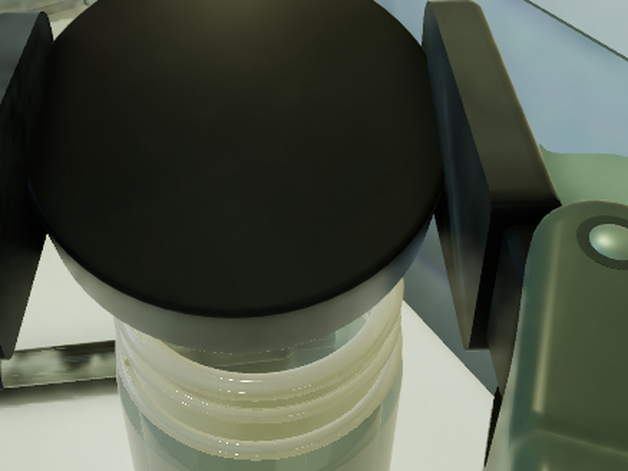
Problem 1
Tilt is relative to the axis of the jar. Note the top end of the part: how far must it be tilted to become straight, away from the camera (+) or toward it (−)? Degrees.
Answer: 20°
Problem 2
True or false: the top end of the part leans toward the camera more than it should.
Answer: True
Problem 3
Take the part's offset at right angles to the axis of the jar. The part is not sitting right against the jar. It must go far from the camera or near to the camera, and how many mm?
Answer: Far from the camera, by 2.6 mm.
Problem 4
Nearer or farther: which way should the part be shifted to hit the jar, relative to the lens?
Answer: Farther
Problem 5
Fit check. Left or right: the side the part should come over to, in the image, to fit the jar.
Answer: Right
